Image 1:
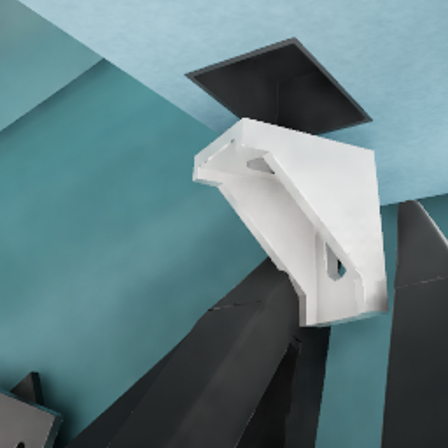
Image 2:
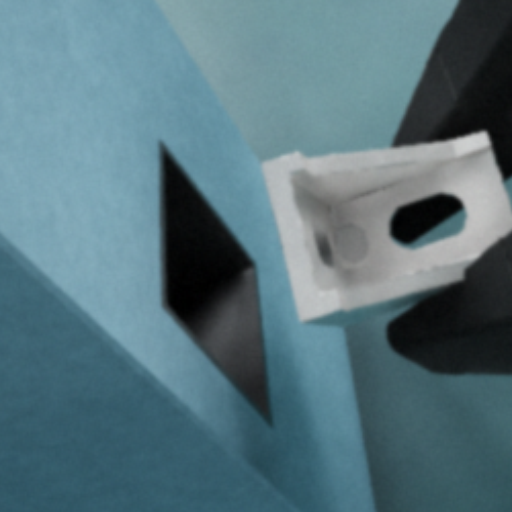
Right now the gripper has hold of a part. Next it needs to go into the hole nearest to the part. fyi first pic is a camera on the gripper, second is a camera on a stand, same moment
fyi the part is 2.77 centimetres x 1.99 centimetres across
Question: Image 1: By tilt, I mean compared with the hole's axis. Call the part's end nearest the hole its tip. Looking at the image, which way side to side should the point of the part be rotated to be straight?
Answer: Right
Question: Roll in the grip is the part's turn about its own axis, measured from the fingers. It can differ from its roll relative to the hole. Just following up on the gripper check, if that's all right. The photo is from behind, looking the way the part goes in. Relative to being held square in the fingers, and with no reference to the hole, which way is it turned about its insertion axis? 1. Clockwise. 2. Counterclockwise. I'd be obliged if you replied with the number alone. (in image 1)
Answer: 2
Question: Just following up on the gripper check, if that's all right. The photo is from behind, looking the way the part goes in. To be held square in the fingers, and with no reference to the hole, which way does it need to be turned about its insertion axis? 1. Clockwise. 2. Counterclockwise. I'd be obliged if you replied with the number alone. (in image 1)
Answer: 1
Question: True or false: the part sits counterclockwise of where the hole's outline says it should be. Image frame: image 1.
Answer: True.
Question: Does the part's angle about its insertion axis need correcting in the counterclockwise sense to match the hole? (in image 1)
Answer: No.
